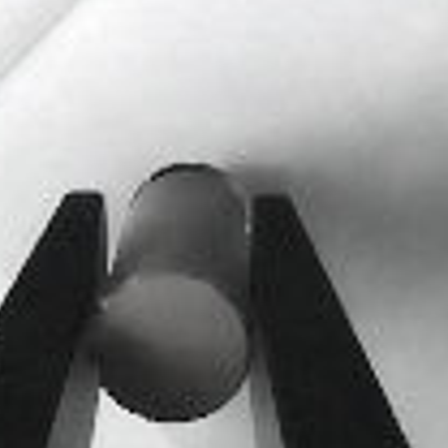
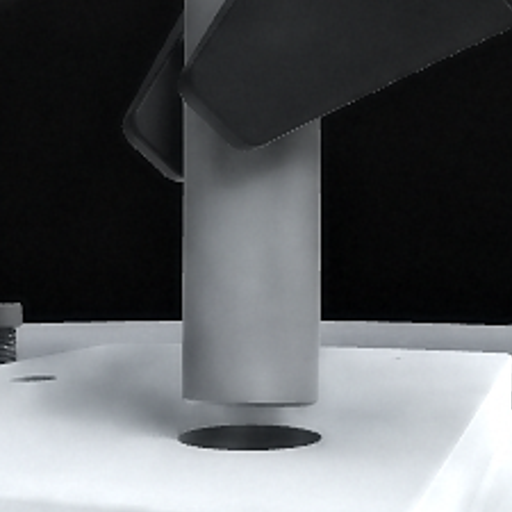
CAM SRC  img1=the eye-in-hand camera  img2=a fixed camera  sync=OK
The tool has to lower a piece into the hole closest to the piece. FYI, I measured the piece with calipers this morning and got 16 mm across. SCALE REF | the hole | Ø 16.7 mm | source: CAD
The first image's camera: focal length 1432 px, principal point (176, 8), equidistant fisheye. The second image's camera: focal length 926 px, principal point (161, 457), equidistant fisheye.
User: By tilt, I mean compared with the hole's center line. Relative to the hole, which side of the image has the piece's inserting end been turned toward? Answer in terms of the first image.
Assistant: Left
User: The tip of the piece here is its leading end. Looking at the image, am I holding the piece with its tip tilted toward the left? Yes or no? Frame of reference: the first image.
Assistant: Yes
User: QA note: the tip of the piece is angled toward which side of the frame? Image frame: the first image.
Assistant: Left
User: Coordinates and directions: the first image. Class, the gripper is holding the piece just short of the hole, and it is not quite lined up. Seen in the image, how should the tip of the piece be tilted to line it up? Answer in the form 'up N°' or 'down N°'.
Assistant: down 4°
